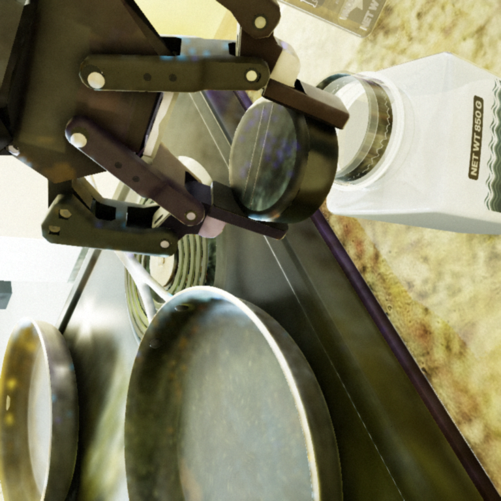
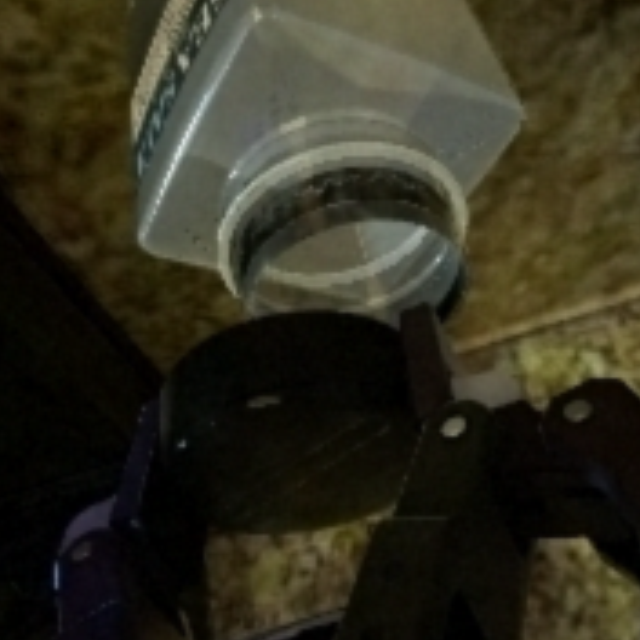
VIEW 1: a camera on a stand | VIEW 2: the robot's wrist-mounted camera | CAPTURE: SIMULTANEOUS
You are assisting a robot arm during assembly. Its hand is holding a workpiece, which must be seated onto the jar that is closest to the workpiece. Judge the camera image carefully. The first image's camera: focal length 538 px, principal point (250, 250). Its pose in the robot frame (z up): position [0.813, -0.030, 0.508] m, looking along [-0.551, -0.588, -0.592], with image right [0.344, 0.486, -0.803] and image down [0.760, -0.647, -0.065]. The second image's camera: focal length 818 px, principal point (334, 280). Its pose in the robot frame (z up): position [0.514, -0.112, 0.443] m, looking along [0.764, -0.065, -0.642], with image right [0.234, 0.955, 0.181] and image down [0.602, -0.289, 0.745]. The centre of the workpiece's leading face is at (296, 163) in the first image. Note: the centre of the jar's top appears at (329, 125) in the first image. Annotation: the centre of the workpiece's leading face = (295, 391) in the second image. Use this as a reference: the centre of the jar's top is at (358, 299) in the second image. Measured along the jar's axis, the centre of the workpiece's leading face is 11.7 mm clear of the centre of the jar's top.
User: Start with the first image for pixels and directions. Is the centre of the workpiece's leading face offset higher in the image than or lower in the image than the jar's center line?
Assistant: lower
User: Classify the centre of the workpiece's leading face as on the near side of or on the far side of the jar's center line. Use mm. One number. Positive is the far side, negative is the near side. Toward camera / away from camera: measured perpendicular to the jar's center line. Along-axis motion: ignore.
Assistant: 2.2
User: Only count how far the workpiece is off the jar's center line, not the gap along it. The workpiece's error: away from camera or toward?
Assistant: Away from the camera.
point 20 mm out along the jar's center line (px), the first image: (296, 115)
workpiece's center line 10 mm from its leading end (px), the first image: (279, 160)
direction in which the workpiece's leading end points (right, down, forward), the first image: [0.82, 0.05, 0.57]
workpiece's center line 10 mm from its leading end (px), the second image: (301, 433)
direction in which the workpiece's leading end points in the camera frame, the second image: [-0.15, -0.75, 0.64]
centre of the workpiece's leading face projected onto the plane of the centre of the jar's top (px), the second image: (287, 346)
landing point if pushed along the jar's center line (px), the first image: (315, 167)
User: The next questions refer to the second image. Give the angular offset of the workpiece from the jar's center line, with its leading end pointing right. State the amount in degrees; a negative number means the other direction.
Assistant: 2
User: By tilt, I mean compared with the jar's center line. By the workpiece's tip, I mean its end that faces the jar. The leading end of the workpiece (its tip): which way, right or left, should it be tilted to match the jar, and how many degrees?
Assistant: Left, 2°
